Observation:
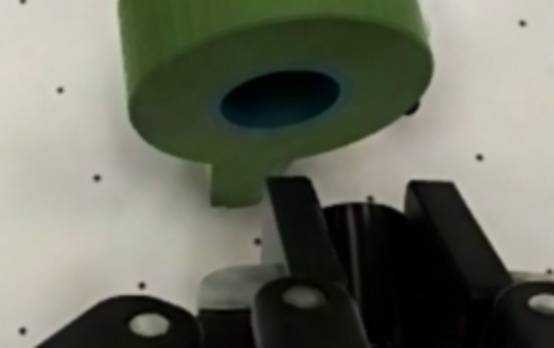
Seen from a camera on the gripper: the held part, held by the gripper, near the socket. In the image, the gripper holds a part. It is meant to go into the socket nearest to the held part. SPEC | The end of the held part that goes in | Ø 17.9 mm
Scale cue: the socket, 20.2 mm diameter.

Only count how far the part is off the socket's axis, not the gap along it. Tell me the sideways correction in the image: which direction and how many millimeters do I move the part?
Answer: Left, 8.1 mm

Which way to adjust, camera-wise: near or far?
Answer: Near.

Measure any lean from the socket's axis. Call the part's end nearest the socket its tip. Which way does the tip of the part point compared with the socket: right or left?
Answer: Right
